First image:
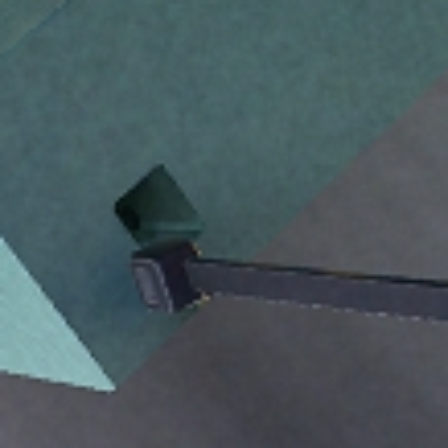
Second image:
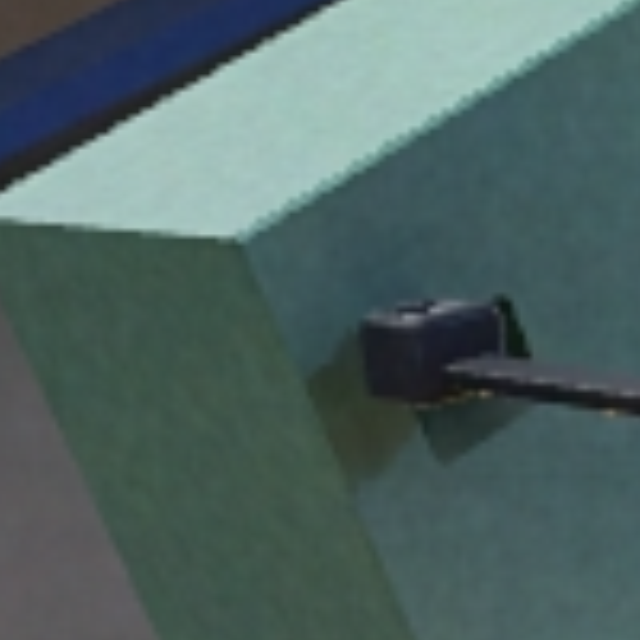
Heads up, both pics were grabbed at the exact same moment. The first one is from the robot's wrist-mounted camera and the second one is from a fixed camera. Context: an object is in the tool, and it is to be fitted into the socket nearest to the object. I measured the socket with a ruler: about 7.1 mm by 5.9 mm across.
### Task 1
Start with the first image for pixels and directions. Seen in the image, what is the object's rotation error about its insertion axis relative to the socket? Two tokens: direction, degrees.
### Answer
clockwise 17

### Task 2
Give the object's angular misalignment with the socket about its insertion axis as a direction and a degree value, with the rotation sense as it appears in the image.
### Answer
clockwise 17 deg

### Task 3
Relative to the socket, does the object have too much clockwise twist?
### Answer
Yes.

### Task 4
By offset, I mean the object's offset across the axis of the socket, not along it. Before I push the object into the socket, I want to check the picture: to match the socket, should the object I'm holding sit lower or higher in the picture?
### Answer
higher

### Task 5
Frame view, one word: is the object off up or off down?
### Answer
down

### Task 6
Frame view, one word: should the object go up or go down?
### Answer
up
